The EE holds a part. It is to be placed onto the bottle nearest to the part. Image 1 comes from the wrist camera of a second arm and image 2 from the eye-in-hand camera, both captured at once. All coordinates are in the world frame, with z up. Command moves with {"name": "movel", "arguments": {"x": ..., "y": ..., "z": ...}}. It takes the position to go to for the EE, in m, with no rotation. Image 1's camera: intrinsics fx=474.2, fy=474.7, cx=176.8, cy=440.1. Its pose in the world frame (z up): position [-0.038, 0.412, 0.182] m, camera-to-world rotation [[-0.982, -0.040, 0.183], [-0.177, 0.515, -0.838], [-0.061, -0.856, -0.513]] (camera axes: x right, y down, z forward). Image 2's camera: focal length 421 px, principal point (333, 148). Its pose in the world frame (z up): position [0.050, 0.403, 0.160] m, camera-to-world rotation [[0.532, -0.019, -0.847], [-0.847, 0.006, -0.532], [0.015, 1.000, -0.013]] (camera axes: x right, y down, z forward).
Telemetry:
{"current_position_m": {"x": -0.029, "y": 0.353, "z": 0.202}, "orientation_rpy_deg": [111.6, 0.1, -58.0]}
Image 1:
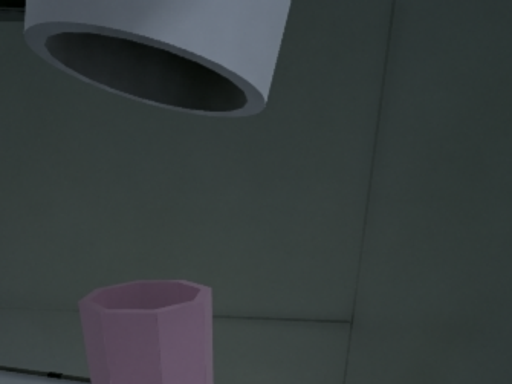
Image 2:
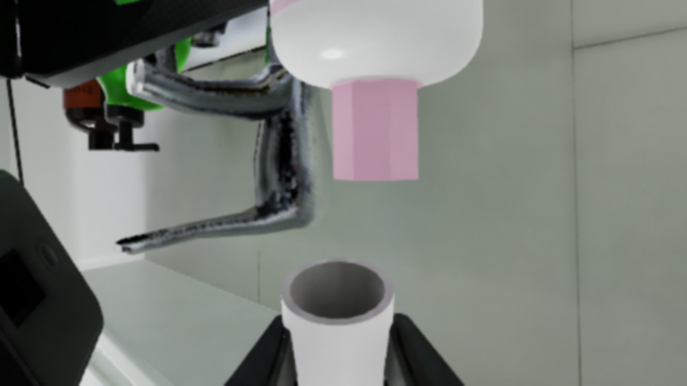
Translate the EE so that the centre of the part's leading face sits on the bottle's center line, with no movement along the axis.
{"name": "movel", "arguments": {"x": -0.025, "y": 0.345, "z": 0.202}}
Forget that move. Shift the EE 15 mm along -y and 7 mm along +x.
{"name": "movel", "arguments": {"x": -0.022, "y": 0.338, "z": 0.202}}
